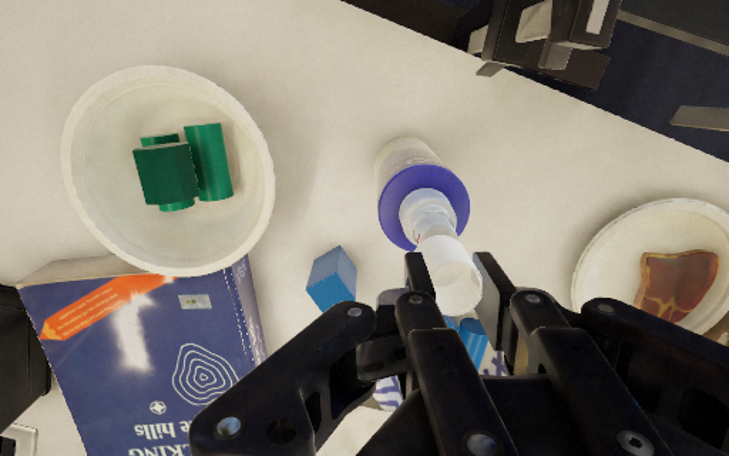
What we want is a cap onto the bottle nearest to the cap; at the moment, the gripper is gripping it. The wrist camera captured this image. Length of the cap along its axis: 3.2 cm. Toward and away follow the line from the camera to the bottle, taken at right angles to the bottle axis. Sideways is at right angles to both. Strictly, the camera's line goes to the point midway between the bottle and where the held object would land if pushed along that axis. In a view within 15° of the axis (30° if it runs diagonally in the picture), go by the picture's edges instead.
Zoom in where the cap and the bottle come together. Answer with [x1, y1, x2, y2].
[380, 200, 530, 350]
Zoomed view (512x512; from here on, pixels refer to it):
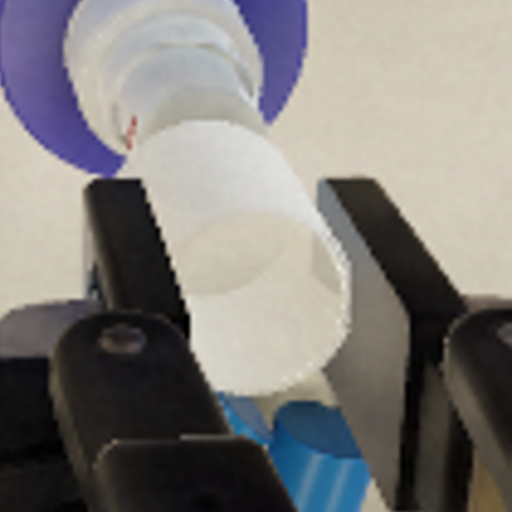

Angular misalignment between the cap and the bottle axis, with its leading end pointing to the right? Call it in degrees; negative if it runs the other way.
-2.8

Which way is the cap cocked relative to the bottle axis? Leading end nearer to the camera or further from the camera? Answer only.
further

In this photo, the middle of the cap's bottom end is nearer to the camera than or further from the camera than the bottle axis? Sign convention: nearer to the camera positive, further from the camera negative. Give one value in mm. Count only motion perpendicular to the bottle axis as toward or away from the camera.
-6.9

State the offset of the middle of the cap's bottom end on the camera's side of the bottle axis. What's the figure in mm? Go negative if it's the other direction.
-6.9

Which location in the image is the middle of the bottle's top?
(203, 152)

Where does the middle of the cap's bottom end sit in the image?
(203, 212)

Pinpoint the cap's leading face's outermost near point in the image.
(167, 128)

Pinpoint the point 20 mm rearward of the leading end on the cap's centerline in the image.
(233, 267)

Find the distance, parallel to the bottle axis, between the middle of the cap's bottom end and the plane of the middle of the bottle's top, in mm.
2.0 mm

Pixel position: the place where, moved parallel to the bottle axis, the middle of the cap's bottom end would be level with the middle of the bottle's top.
(200, 206)
